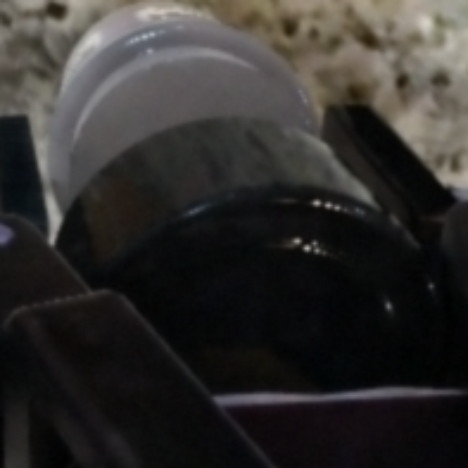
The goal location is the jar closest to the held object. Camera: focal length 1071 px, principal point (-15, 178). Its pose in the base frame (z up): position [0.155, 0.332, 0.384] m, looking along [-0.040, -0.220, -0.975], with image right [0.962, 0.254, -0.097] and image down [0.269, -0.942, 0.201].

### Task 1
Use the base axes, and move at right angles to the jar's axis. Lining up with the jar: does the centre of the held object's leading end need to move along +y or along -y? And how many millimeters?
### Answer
7 mm +y
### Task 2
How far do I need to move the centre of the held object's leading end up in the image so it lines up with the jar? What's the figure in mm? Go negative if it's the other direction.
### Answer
7
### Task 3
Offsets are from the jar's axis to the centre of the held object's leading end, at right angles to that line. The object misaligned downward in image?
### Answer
Yes
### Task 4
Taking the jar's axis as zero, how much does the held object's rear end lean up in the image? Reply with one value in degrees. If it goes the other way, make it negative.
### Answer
-13
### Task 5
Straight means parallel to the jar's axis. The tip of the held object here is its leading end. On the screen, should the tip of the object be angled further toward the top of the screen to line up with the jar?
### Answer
No
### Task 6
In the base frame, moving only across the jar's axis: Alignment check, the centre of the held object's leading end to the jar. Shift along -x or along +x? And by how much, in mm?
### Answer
3 mm -x
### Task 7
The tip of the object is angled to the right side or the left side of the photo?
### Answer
It is angled to the left side.
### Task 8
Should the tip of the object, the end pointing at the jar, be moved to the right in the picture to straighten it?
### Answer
Yes
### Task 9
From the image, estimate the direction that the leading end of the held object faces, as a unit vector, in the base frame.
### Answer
[-0.19, 0.17, -0.97]
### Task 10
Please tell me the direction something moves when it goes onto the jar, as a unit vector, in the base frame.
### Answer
[0.00, 0.00, -1.00]
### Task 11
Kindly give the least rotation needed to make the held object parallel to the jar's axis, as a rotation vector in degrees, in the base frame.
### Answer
[-10, -11, 0]
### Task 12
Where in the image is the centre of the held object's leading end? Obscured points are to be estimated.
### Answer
(214, 272)
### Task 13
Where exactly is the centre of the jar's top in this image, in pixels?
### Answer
(194, 181)
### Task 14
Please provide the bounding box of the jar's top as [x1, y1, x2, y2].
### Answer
[68, 56, 321, 301]
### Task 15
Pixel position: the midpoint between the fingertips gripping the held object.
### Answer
(169, 162)
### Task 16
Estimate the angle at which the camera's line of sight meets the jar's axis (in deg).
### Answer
13
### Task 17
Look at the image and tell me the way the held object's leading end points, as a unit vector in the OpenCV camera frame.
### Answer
[-0.05, -0.41, 0.91]
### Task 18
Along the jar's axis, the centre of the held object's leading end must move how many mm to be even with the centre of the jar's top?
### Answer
Unclear when looking along the axis: roughly 10 to 28 mm. A side view would settle it.
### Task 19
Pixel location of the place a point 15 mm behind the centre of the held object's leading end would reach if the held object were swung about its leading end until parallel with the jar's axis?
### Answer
(227, 307)
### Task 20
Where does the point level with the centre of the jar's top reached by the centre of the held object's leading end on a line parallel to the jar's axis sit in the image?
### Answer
(196, 227)
